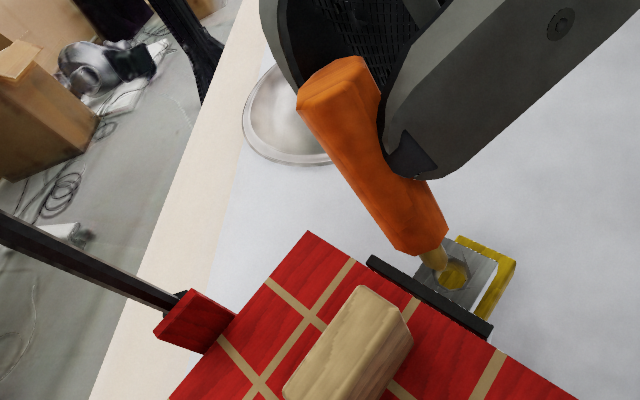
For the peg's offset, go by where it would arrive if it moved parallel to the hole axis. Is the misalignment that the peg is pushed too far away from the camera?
Yes
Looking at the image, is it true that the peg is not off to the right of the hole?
Yes
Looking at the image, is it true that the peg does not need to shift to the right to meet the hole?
No
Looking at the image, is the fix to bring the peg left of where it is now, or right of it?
The fix is to bring it right.
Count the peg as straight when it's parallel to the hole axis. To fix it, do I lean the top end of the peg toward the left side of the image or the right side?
Right side
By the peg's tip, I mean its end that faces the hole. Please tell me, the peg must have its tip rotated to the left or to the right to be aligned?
To the left.
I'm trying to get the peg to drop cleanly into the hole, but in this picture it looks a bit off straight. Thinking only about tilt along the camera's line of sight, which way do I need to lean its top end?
Toward the camera
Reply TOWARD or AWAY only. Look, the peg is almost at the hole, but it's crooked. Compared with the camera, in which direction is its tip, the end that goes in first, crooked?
TOWARD
